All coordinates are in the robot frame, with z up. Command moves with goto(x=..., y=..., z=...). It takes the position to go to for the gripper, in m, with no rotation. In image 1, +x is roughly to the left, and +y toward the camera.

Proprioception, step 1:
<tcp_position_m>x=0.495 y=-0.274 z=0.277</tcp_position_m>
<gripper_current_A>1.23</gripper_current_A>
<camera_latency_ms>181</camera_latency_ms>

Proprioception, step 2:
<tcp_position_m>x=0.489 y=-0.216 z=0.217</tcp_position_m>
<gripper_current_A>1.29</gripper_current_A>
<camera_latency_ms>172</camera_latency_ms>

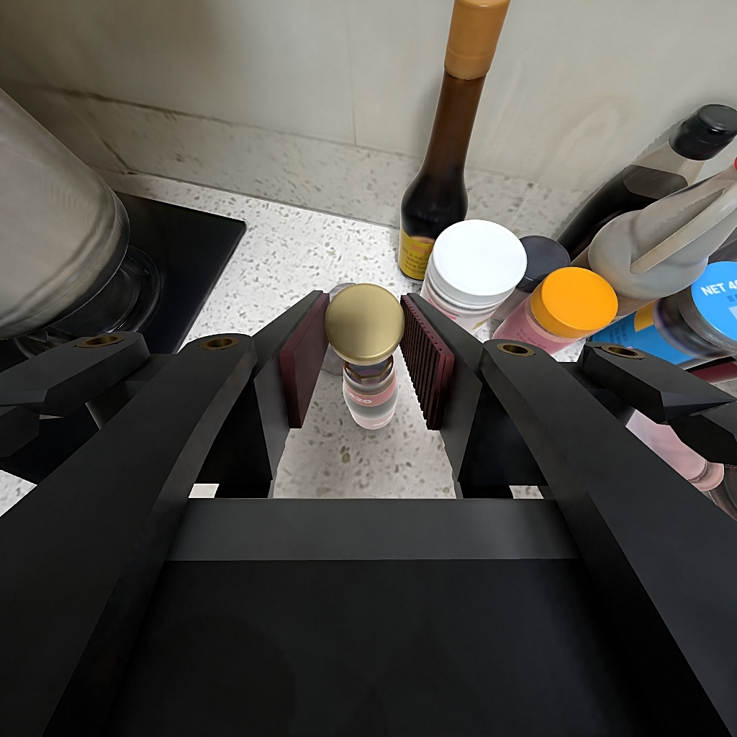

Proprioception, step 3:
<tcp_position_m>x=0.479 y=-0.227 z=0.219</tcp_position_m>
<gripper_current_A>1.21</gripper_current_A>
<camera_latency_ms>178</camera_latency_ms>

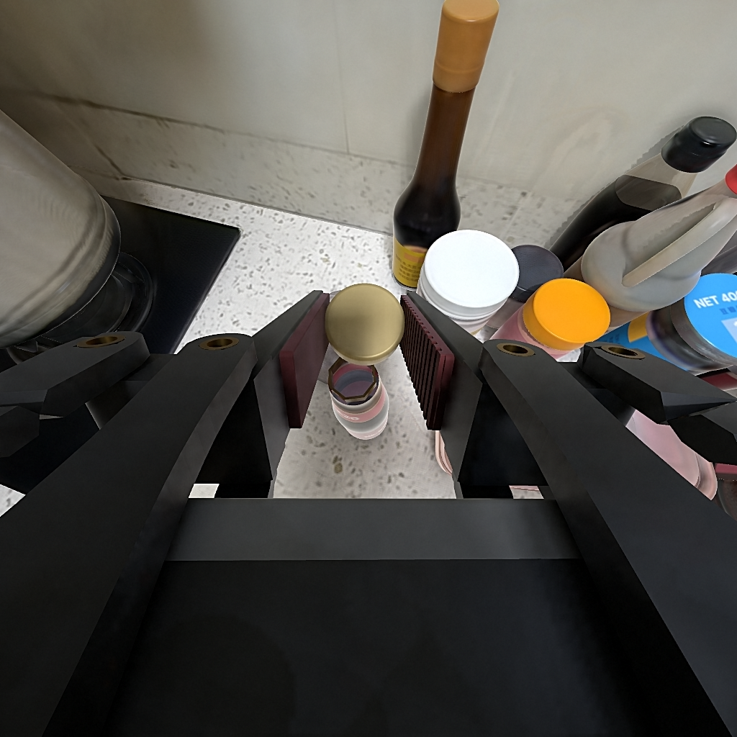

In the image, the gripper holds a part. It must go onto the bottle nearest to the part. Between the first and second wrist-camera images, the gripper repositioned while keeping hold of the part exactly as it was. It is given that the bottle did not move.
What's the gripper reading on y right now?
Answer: -0.227 m
